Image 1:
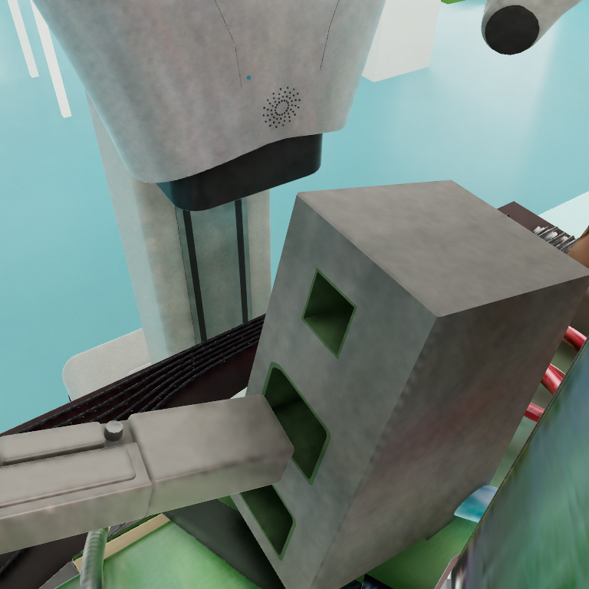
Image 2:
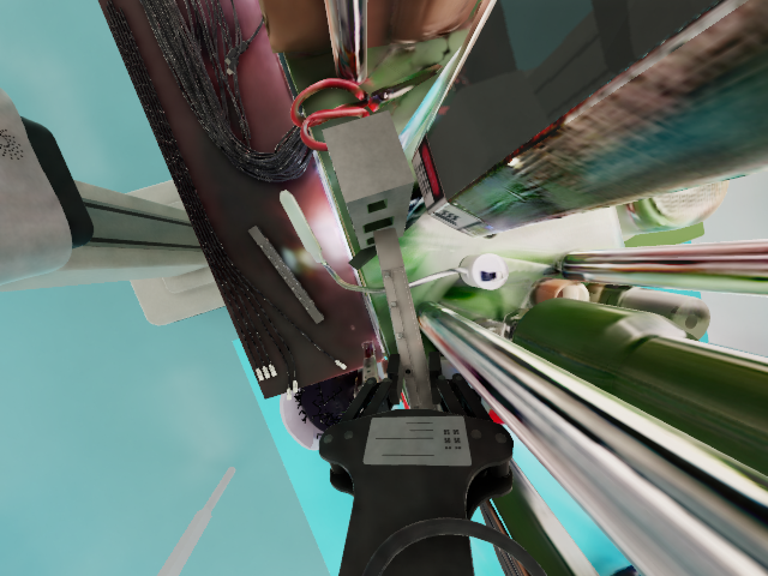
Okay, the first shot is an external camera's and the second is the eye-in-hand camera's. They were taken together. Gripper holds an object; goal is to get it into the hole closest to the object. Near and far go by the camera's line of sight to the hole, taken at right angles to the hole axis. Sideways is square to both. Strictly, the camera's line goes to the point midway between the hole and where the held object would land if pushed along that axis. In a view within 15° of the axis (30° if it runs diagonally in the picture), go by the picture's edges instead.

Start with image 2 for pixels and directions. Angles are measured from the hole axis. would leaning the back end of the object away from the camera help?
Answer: yes
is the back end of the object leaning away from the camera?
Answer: no
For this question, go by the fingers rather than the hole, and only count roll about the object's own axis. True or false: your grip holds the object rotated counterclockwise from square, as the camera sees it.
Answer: False
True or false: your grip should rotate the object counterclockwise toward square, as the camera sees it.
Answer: True
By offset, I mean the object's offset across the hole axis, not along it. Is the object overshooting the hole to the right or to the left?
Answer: right
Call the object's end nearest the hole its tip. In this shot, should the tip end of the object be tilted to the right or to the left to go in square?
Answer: It should be tilted to the left.
